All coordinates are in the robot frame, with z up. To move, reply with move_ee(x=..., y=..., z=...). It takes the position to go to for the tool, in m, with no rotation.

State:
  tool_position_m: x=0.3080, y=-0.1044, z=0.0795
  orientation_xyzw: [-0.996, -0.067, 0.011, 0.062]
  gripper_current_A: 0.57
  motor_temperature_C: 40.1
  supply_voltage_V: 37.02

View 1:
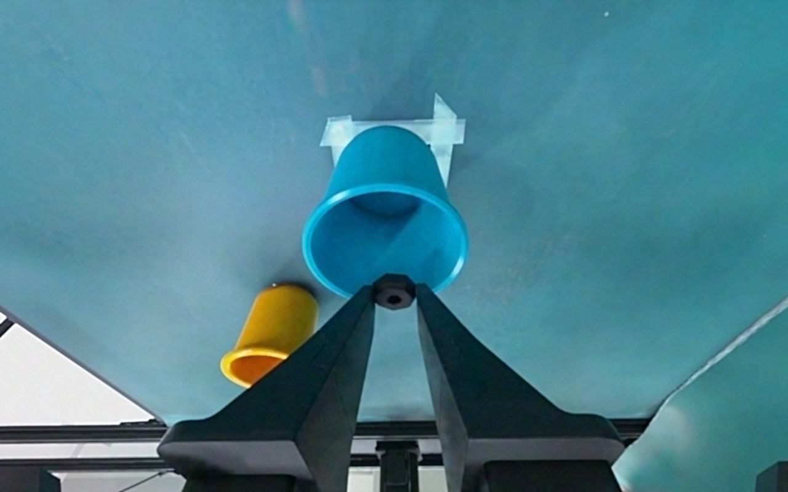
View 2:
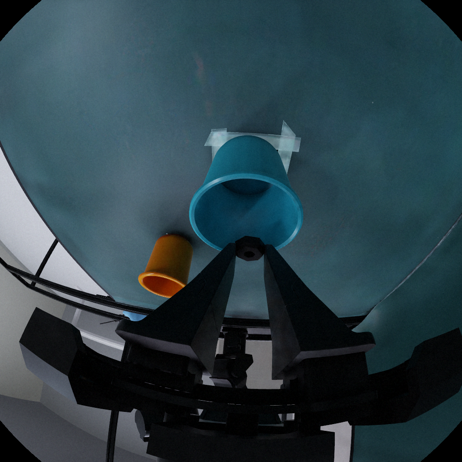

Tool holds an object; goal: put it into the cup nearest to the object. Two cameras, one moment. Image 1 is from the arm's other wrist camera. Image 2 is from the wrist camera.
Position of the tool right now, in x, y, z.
x=0.3080, y=-0.1044, z=0.0795
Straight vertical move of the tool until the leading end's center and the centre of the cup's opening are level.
move_ee(x=0.3080, y=-0.1044, z=0.0714)
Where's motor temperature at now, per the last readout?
40.1 C
